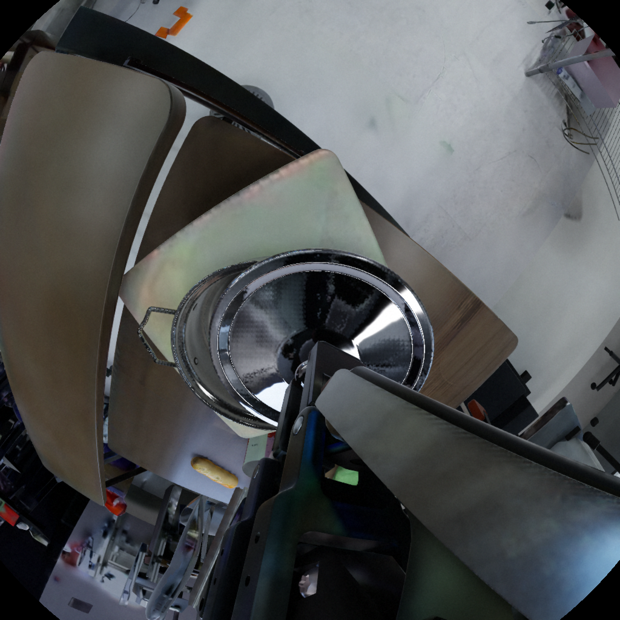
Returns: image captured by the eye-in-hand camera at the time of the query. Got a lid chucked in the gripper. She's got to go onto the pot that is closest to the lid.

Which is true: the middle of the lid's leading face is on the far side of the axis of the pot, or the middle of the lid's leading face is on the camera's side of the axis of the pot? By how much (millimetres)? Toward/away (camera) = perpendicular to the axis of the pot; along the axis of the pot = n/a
9.3 mm to the camera's side

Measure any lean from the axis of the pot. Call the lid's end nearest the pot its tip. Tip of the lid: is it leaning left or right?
Right.

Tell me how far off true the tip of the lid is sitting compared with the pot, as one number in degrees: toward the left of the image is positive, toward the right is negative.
-5°

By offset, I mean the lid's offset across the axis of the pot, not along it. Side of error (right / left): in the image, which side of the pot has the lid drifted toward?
Right
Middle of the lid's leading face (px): (319, 360)
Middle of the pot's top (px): (270, 365)
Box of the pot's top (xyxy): [170, 260, 378, 431]
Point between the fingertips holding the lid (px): (323, 373)
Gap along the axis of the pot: 5.1 mm
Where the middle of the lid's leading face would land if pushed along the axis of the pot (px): (319, 353)
